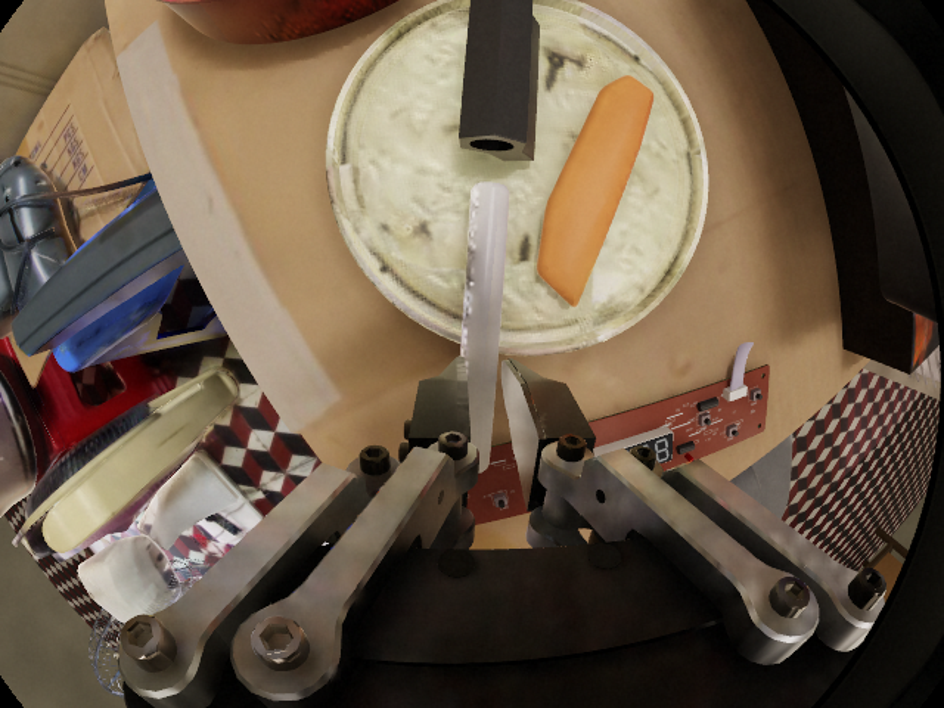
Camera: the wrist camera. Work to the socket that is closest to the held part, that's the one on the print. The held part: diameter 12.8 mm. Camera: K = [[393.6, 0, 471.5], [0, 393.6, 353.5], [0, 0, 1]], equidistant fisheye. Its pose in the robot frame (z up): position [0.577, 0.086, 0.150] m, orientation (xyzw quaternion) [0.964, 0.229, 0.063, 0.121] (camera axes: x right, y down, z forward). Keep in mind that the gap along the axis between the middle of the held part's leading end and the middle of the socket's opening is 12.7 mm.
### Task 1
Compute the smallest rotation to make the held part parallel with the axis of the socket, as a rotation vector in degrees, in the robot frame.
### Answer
[4, 2, 0]
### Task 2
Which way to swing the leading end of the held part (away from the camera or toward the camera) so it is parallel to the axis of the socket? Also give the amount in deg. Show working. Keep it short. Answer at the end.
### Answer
If it were straight, the held part would be seen about 80° from end-on
It's seen about 76° from end-on
Its rear end leans 80 - 76 = 4° toward the camera, so its leading end points away from the camera
Answer: 4 degrees toward
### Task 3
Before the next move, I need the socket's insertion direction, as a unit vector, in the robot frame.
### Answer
[-0.40, 0.92, 0.00]
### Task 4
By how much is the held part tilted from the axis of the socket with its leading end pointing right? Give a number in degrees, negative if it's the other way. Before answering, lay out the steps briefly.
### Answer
Leading end at (490, 185)
50 mm back along its center line: (480, 333)
If it were straight, that would be at (480, 331)
The difference has a component of 0.6 px right
At about 2.94 px/mm, that's 0.6 / 2.94 = 0.2 mm
Its rear end leans asin(0.2 / 50) = 0° that way
Answer: 0
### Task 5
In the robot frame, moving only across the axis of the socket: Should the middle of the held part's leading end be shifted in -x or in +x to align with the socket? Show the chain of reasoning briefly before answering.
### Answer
Move right ≈ -0.6 mm, along [0.91, 0.40, 0.10]
Move away from the camera ≈ -5.8 mm, along [0.09, 0.04, -1.00]
x: -0.6 × 0.91 + -5.8 × 0.09 = -1.1 mm
Answer: -x
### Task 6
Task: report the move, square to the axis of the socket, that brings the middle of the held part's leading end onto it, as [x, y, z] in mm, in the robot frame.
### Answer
[-1.0, -0.5, 5.7]
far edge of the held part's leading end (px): (490, 190)
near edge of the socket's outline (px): (492, 139)
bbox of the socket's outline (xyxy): [469, 139, 514, 151]
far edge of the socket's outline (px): (491, 150)
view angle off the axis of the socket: 74 degrees
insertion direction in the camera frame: [0.07, -0.96, -0.26]
